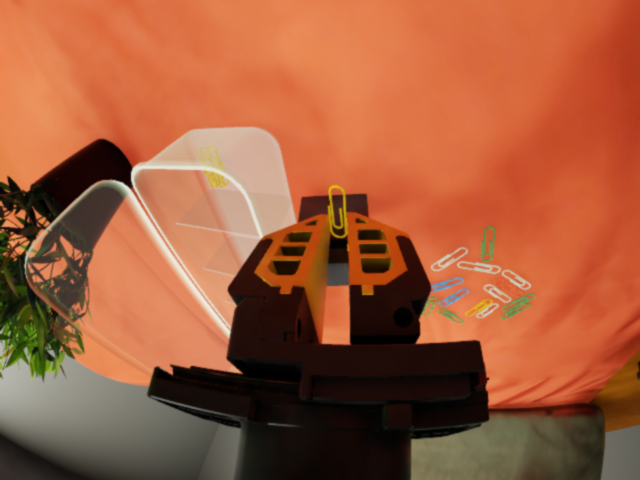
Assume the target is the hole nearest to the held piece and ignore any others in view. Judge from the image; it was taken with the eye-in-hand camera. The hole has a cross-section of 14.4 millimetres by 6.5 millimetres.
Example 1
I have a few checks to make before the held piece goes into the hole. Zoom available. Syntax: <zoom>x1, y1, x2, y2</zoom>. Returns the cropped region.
<zoom>290, 160, 390, 260</zoom>
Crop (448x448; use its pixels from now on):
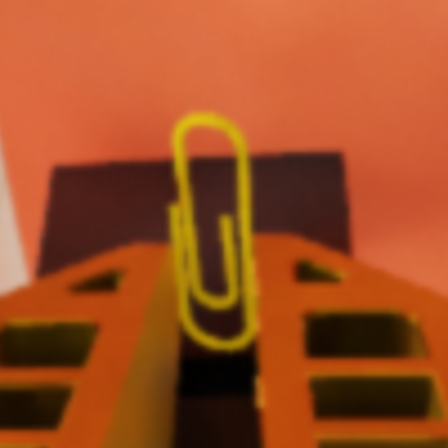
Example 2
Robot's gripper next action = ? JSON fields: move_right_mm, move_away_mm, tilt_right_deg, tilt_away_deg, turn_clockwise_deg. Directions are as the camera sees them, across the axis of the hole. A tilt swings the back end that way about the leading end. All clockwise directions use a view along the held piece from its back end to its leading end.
{"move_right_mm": -0.1, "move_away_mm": -0.8, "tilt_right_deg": 0, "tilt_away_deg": 1, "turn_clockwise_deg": -15}
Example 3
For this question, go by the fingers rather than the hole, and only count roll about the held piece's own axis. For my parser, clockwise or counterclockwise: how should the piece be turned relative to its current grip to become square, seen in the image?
counterclockwise
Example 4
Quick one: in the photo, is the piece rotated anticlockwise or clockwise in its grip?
It's rotated clockwise in its grip.
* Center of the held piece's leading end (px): [220, 348]
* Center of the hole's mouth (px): [222, 375]
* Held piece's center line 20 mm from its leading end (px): [208, 223]
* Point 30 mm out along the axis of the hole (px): [201, 183]
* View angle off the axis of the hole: 42 degrees
